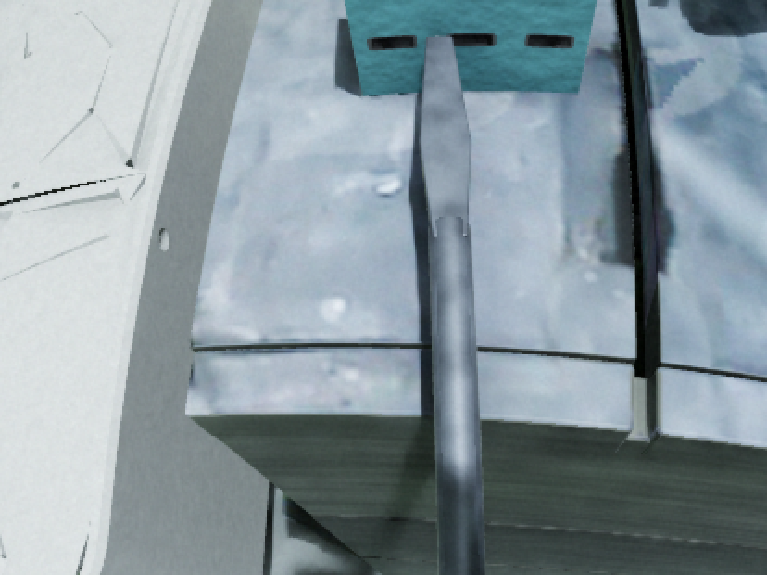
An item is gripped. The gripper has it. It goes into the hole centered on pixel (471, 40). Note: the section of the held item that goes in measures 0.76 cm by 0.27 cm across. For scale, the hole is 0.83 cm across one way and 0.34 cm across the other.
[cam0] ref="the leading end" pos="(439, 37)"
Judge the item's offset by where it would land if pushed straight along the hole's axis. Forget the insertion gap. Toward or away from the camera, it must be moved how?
Away from the camera

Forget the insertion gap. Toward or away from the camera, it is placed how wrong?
Too much toward the camera

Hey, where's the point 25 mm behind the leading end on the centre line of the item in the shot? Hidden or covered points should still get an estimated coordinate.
(444, 125)

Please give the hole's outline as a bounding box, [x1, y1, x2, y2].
[449, 34, 492, 46]

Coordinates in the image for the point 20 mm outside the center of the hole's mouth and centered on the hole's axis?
(476, 108)

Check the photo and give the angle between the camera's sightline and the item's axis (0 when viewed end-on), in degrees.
43 degrees

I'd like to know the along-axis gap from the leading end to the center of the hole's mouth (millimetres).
1 mm

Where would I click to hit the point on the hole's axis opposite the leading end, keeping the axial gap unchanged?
(471, 42)

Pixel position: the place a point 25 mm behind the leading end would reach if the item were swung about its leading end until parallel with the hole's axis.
(443, 125)

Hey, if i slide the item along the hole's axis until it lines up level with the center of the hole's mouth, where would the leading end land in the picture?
(438, 35)
